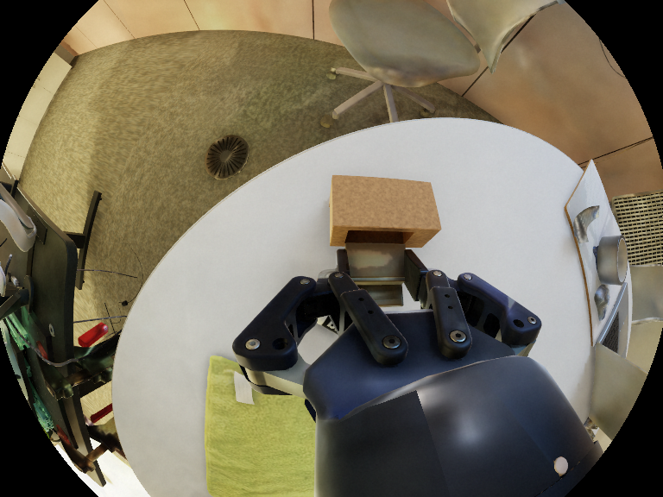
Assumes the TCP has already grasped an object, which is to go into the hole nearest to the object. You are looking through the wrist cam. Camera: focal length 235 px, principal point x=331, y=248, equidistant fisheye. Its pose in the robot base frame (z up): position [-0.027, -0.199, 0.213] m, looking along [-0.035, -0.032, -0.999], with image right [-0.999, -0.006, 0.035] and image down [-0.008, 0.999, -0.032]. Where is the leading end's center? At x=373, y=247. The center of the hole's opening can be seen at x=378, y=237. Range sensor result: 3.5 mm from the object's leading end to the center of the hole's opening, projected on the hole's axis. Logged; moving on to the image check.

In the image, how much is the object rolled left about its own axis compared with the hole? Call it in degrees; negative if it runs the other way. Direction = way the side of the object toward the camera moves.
1

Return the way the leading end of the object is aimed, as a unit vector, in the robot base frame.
[-0.01, -0.94, -0.35]

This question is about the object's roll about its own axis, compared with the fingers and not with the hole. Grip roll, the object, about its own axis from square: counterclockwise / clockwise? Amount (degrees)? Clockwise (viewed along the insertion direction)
Clockwise, 1 degree

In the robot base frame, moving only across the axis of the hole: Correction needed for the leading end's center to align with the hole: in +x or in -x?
-x

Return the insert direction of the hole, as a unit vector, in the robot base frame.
[0.00, -0.95, -0.33]

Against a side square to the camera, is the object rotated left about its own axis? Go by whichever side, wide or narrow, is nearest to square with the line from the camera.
No

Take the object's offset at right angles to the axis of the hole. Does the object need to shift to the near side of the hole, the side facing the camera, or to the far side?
near

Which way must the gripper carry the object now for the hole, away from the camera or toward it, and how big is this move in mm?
Toward the camera, 9.4 mm.

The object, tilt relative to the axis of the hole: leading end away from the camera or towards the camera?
Away

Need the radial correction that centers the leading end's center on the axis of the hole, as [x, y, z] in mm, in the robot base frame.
[-1.9, -3.3, 9.6]
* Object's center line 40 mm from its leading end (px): x=376, y=302
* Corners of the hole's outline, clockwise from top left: x=348, y=230, x=414, y=232, x=403, y=244, x=344, y=243
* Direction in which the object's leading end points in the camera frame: [0.00, -0.92, 0.38]
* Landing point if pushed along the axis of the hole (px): x=373, y=243
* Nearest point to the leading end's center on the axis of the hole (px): x=379, y=242
